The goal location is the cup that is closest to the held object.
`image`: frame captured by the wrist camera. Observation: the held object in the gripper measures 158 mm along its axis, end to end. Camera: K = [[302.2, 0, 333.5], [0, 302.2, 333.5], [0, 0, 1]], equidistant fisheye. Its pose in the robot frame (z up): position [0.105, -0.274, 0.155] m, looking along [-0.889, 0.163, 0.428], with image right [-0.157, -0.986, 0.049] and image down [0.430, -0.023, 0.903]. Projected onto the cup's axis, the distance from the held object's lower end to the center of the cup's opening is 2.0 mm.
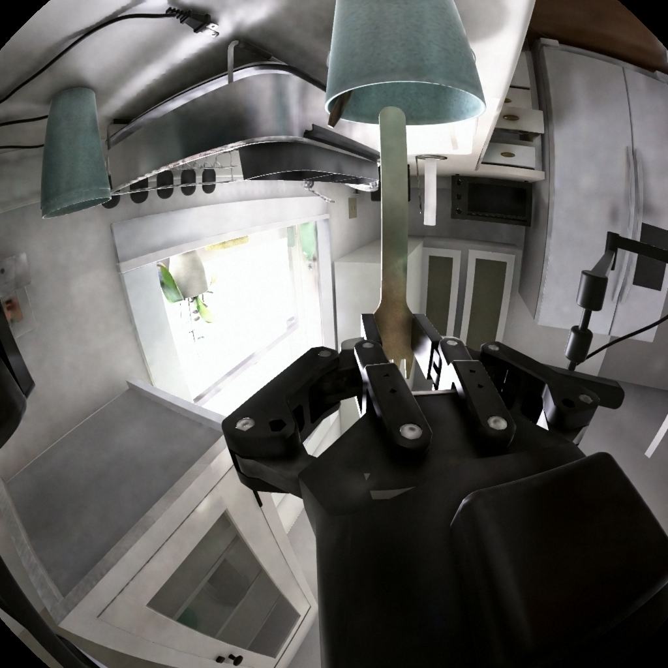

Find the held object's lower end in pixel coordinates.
(391, 107)
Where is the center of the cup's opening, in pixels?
(405, 108)
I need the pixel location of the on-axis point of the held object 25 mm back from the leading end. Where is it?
(393, 149)
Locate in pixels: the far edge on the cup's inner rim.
(405, 125)
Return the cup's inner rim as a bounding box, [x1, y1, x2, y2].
[328, 82, 483, 125]
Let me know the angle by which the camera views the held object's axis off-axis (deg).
69
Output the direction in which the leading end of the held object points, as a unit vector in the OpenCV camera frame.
[-0.03, -0.93, -0.37]
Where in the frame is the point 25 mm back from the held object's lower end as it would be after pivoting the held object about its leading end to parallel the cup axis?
(394, 149)
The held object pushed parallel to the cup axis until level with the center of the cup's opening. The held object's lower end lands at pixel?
(391, 103)
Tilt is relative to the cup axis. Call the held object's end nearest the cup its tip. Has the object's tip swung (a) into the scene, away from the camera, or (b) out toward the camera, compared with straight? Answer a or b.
a
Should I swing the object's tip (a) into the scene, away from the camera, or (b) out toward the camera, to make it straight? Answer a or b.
b
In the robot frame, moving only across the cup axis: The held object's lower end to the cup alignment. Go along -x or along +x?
-x
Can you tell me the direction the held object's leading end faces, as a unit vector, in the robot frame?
[-0.07, -0.01, -1.00]
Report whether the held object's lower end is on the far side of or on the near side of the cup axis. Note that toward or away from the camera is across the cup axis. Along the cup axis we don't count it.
near side
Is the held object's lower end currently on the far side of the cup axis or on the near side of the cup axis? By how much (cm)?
0.91 cm to the near side
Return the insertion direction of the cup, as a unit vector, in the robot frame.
[0.00, 0.00, -1.00]
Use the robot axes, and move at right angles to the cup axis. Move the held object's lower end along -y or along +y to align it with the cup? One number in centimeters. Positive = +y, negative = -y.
-0.82
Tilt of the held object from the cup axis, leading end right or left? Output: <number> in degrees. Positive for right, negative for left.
0
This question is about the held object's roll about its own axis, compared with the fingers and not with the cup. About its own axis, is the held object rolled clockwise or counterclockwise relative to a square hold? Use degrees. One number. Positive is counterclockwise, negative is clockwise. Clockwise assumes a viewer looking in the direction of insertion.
-1
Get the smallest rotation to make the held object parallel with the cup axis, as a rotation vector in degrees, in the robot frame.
[1, -4, 0]
